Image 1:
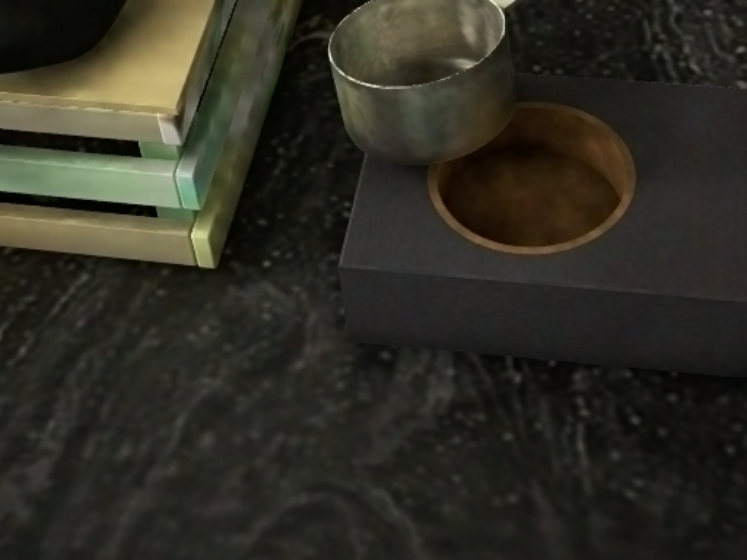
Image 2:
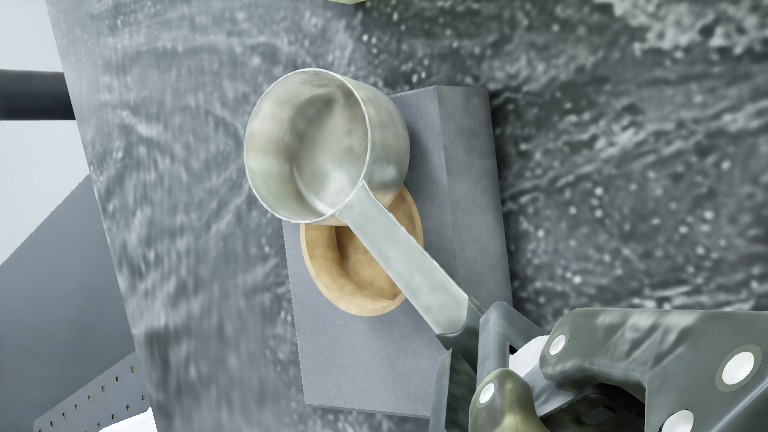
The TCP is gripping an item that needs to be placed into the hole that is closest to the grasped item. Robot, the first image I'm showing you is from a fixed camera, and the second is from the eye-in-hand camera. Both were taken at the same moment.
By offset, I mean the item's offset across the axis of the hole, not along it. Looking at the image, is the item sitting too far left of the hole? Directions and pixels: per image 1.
Yes
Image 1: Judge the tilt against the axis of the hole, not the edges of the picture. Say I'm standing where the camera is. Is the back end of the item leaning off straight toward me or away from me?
Away
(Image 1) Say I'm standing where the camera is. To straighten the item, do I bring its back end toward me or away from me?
Toward
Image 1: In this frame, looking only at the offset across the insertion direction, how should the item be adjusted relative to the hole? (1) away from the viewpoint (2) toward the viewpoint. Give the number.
2
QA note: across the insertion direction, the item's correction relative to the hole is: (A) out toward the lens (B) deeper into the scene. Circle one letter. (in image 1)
A
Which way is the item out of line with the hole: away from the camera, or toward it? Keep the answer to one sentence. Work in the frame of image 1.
It is out of line away from the camera.
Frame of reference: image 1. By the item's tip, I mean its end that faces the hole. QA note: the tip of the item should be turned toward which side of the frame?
Left
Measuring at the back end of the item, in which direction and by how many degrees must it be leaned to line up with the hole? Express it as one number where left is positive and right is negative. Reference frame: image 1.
-6°
